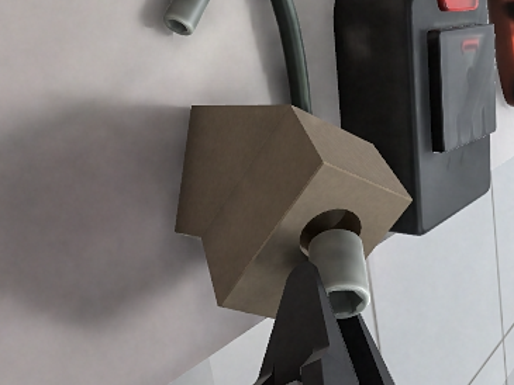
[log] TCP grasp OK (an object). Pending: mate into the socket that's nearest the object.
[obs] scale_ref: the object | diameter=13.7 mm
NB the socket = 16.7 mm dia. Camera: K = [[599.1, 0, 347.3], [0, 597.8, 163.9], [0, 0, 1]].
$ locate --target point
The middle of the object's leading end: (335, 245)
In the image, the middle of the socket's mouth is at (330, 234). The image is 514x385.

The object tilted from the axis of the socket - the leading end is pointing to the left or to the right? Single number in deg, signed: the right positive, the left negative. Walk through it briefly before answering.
Leading end at (335, 245)
10 mm back along its center line: (338, 276)
If it were straight, that would be at (348, 271)
The difference has a component of 11.4 px to the left
At about 4.14 px/mm, that's 11.4 / 4.14 = 2.8 mm
Its rear end leans asin(2.8 / 10) = 16° that way, so its leading end points to the right
Final answer: 16

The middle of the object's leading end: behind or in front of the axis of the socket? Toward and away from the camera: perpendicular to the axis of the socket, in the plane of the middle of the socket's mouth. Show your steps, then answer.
Leading end at (335, 245), socket at (330, 234)
Gap along the axis ≈ 2.3 mm
Pushed straight in, it lands at (332, 239)
Its miss has a component of 4.7 px away from the viewer
Scale that way ≈ 2.73 px/mm
Offset = 4.7 / 2.73 = 1.7 mm
Final answer: behind

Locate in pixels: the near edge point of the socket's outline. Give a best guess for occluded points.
(320, 213)

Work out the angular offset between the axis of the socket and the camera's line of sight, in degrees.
45°

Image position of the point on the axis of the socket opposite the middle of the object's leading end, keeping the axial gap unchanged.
(333, 240)

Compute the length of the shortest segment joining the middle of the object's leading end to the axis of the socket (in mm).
1.7 mm
